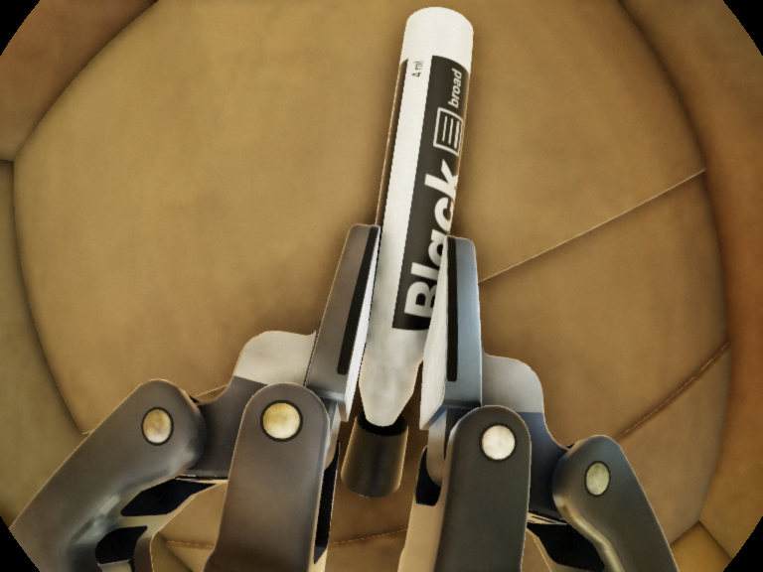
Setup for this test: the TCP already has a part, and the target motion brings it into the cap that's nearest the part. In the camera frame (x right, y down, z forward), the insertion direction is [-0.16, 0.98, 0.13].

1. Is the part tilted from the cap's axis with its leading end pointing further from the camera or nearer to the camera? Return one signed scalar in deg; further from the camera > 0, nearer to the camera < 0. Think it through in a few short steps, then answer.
If it were straight, the part would be seen about 58° from end-on
It's seen about 57° from end-on
Its back end leans 58 - 57 = 1° nearer to the camera, so its leading end points further from the camera
Answer: 1
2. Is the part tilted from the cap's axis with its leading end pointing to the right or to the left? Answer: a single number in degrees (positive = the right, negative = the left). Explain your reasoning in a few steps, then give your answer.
Leading end at [380, 417]
50 mm back along its center line: [411, 231]
If it were straight, that would be at [413, 231]
The difference has a component of 2.0 px to the left
At about 4.22 px/mm, that's 2.0 / 4.22 = 0.5 mm
Its back end leans asin(0.5 / 50) = 1° that way, so its leading end points to the right
Answer: 1
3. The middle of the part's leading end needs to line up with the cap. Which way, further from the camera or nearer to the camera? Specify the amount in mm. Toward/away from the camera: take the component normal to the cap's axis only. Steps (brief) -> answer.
Leading end at [380, 417], cap at [382, 422]
Gap along the axis ≈ 2.9 mm
Pushed straight in, it lands at [378, 426]
Its miss has a component of 4.9 px nearer to the camera
Scale that way ≈ 1.86 px/mm
Offset = 4.9 / 1.86 = 2.6 mm
Answer: further, 2.6 mm
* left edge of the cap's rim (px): [356, 417]
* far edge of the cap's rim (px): [384, 409]
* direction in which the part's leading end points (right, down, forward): [-0.15, 0.98, 0.15]
